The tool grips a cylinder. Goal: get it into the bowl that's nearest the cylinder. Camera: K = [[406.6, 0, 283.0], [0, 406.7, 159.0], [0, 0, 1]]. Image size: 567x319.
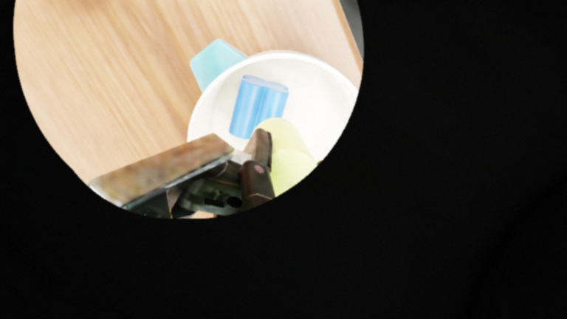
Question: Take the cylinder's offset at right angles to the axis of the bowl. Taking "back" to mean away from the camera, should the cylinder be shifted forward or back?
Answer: back
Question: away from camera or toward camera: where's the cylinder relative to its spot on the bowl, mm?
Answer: toward camera, 15 mm
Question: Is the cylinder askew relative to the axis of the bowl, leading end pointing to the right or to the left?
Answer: Left
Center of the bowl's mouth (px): (281,149)
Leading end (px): (275,142)
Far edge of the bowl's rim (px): (282,229)
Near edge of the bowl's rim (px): (279,57)
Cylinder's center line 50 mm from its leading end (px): (285,174)
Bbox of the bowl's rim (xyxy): [191, 58, 371, 228]
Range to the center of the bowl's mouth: 27.0 cm
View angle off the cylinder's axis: 19°
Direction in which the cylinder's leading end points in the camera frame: [-0.11, -0.34, 0.93]
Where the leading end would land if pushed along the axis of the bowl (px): (275,128)
